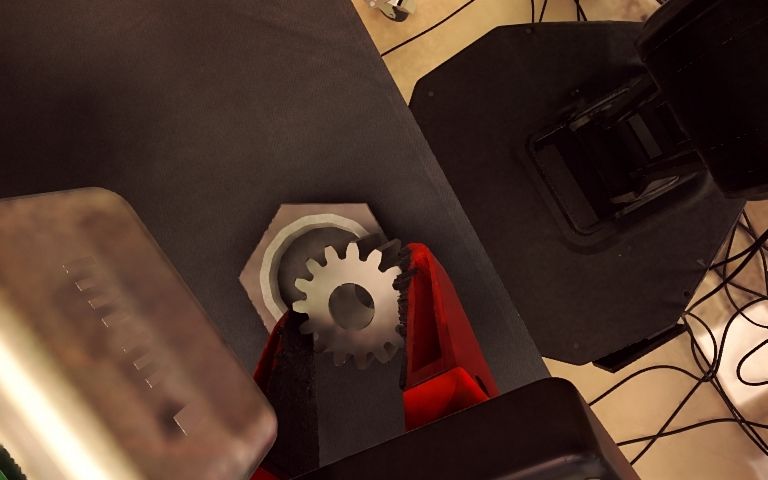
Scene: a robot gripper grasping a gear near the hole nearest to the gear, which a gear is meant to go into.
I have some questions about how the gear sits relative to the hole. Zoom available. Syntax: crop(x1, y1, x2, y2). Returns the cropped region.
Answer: crop(210, 80, 550, 420)
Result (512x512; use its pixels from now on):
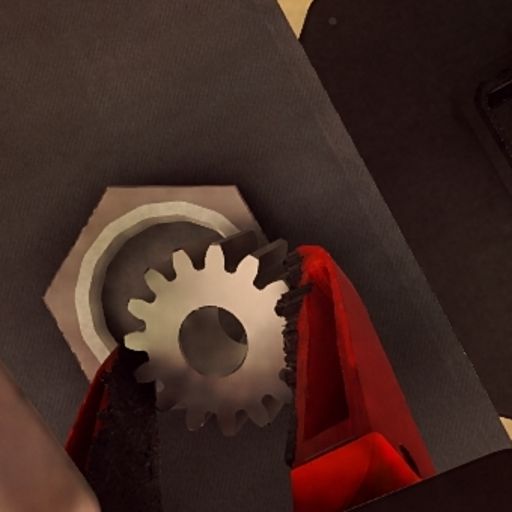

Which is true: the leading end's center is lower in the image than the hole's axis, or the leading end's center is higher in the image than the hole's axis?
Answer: Lower

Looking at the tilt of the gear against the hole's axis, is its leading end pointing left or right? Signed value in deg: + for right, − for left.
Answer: +16

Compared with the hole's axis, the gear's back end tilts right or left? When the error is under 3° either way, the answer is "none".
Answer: Left

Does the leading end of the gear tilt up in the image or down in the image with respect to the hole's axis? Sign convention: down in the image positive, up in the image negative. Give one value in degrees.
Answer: -12
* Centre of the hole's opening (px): (171, 296)
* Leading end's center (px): (247, 314)
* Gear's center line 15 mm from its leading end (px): (228, 329)
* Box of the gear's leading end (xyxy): [168, 229, 331, 397]
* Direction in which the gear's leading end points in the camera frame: [0.27, -0.13, 0.95]

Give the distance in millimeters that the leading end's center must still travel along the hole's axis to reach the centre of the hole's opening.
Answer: Unclear from nearly end-on: about 2 to 22 mm. A look from the side would settle it.
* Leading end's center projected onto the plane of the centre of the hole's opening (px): (247, 313)
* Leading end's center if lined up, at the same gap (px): (165, 295)
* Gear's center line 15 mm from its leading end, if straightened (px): (246, 315)
